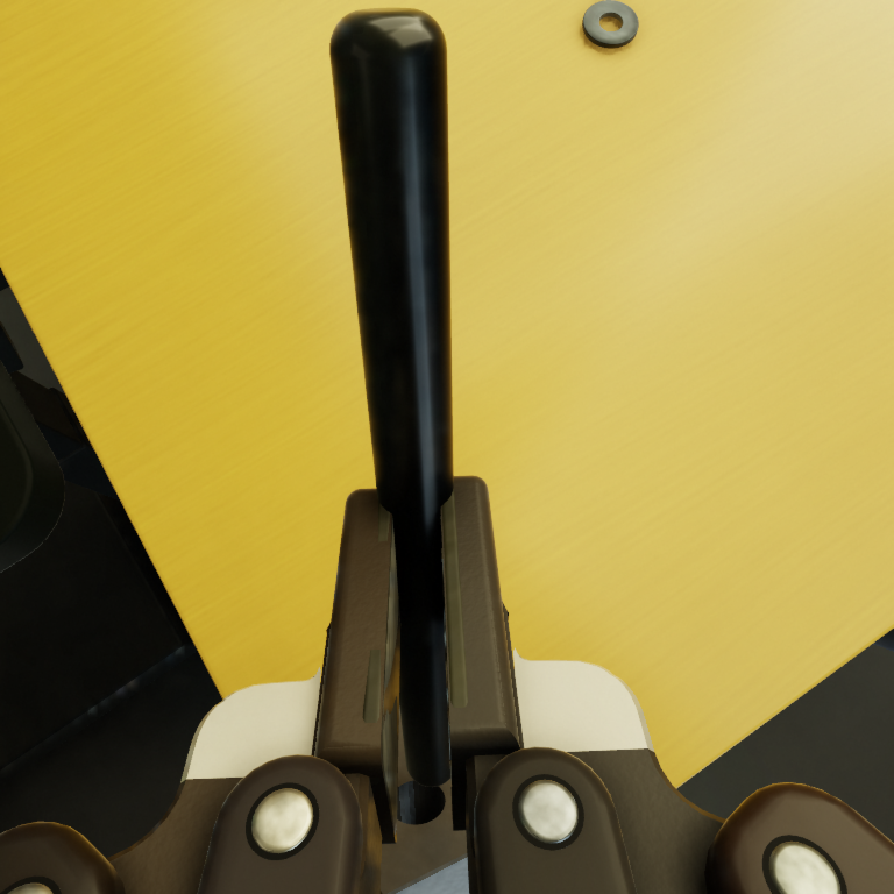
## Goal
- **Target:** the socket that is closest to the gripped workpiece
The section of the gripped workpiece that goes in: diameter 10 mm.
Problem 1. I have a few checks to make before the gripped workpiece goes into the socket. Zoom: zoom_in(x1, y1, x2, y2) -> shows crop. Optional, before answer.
zoom_in(270, 530, 590, 850)
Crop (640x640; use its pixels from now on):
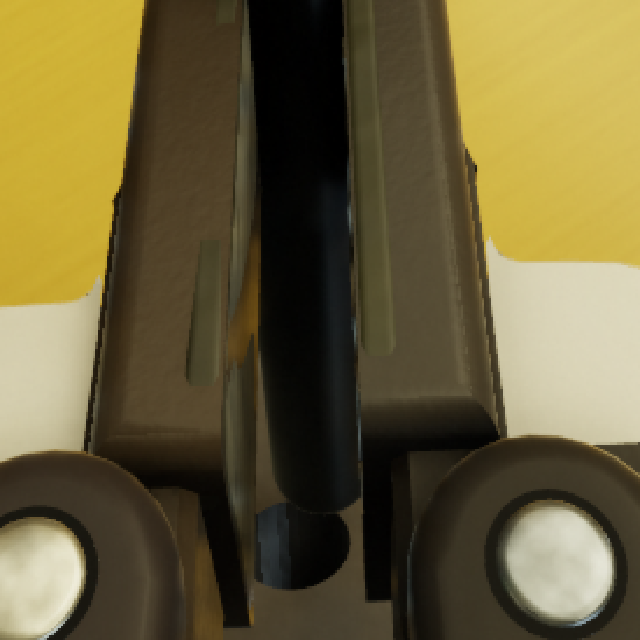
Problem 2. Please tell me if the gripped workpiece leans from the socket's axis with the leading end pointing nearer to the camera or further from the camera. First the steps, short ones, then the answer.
If it were straight, the gripped workpiece would be seen about 48° from end-on
It's seen about 27° from end-on
Its tail end leans 48 - 27 = 21° nearer to the camera, so its leading end points further from the camera
Answer: further
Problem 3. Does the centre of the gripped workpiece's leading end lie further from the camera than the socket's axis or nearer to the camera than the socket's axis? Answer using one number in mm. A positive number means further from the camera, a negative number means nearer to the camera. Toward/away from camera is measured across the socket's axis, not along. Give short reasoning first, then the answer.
Leading end at [324, 474], socket at [294, 543]
Gap along the axis ≈ 6.3 mm
Pushed straight in, it lands at [327, 527]
Its miss has a component of 13.1 px further from the camera
Scale that way ≈ 8.05 px/mm
Offset = 13.1 / 8.05 = 1.6 mm
Answer: 1.6
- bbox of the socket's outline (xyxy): [238, 500, 349, 589]
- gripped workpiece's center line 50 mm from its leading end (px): [304, 134]
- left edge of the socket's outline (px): [238, 548]
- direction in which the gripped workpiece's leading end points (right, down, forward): [0.02, 0.80, 0.60]
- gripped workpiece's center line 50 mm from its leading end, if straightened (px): [298, 1]
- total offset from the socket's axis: 3.7 mm
